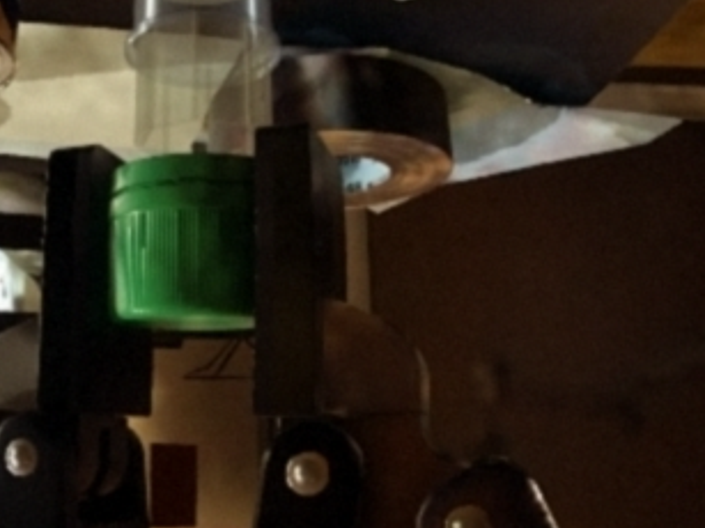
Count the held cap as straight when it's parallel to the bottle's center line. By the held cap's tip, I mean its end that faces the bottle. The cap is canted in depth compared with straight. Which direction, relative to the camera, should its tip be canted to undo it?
Away from the camera
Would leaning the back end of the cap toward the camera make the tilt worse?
No
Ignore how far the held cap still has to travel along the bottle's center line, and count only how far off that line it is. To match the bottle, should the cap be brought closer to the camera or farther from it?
Farther
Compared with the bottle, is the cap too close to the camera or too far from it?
Too close
